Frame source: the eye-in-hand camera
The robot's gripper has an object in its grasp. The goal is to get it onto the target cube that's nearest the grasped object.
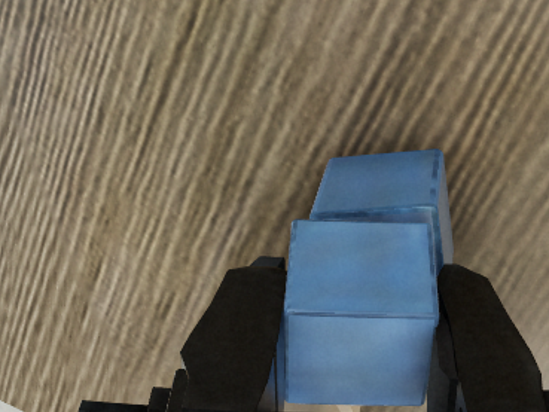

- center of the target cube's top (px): (380, 268)
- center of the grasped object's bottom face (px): (358, 269)
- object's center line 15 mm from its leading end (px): (358, 320)
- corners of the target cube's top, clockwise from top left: (306, 214), (437, 205), (451, 318), (328, 324)
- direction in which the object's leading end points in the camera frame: [0.01, -0.53, 0.85]
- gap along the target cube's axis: 7.1 mm
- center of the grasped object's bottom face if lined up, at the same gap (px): (377, 286)
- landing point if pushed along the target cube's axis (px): (362, 251)
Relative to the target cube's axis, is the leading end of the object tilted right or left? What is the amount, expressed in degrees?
9° left
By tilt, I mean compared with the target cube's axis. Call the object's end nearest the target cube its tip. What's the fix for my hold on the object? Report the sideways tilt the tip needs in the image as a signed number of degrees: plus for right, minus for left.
9°
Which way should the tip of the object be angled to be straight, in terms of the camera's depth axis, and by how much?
Away from the camera, 10°
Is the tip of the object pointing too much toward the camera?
Yes
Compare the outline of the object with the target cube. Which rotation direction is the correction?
Counterclockwise
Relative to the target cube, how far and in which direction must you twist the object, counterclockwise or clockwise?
Twist it 12° counterclockwise.
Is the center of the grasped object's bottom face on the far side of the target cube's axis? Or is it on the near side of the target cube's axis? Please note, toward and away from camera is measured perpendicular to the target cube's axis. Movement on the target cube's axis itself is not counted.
near side
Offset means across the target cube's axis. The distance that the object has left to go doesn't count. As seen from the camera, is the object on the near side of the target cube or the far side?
near
